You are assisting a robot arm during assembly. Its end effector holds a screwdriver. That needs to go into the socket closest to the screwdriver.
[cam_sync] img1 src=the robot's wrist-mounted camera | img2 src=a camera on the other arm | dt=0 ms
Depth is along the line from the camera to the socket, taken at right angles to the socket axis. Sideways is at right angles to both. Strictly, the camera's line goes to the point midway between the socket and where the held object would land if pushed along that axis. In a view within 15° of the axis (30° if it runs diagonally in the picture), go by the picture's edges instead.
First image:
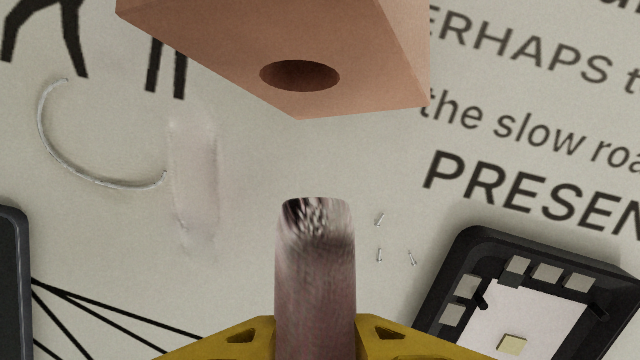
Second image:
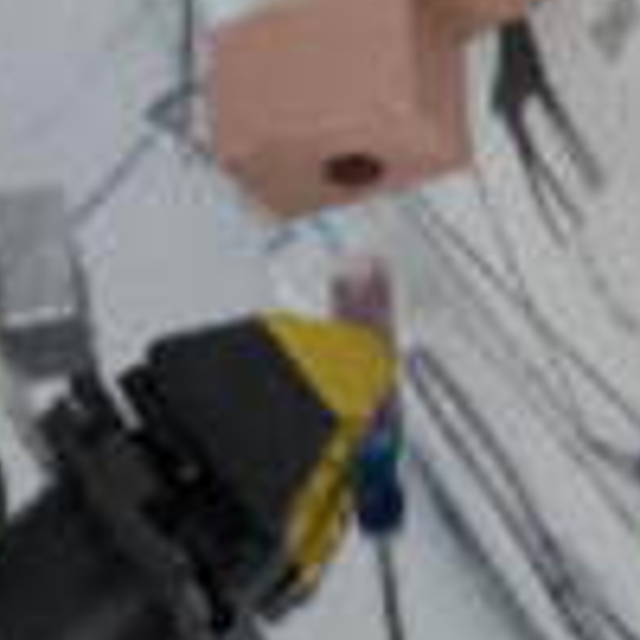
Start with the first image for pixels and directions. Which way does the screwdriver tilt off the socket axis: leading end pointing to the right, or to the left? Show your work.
Leading end at (315, 197)
30 mm back along its center line: (315, 326)
If it were straight, that would be at (311, 325)
The difference has a component of 3.6 px to the right
At about 4.31 px/mm, that's 3.6 / 4.31 = 0.8 mm
Its rear end leans asin(0.8 / 30) = 2° that way, so its leading end points to the left
Answer: left
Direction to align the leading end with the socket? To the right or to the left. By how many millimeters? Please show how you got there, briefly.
Leading end at (315, 197), socket at (299, 77)
Gap along the axis ≈ 30.5 mm
Pushed straight in, it lands at (318, 77)
Its miss has a component of 18.8 px to the right
Scale that way ≈ 3.93 px/mm
Offset = 18.8 / 3.93 = 4.8 mm
Answer: left, 4.8 mm
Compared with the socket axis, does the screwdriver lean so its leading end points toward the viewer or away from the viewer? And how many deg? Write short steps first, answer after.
Leading end at (315, 197)
30 mm back along its center line: (315, 326)
If it were straight, that would be at (311, 325)
The difference has a component of 1.5 px toward the viewer
At about 1.08 px/mm, that's 1.5 / 1.08 = 1.4 mm
Its rear end leans asin(1.4 / 30) = 3° that way, so its leading end points away from the viewer
Answer: away, 3°
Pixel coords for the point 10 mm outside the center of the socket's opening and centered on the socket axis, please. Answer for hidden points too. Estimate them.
(298, 115)
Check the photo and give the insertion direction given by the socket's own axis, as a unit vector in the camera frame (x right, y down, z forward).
[0.03, -0.99, 0.13]
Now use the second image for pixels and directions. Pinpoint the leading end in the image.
(359, 258)
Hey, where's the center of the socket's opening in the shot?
(354, 170)
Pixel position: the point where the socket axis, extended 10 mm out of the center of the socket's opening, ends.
(356, 201)
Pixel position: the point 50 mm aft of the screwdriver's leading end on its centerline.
(370, 422)
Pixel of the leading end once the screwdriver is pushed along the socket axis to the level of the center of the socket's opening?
(352, 162)
